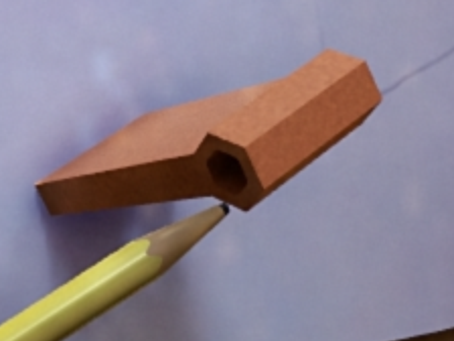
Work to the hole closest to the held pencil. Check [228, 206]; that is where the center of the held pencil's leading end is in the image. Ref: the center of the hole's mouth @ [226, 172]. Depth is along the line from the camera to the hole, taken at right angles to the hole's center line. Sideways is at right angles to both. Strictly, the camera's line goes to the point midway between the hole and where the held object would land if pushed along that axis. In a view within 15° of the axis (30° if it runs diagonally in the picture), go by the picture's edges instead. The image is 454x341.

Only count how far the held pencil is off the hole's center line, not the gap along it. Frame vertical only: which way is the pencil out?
Toward the bottom
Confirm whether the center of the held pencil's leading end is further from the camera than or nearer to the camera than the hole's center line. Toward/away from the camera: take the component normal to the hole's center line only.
Further
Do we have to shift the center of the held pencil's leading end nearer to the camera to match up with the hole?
Yes
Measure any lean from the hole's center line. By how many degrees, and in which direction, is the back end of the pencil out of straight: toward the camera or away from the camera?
18°, away from the camera
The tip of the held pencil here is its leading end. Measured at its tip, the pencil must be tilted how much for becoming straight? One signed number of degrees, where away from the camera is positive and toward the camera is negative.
+18°
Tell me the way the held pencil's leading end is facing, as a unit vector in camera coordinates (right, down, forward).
[0.84, -0.51, 0.19]
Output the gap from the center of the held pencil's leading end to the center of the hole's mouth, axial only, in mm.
1.8 mm
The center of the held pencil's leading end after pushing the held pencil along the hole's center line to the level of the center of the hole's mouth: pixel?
[235, 200]
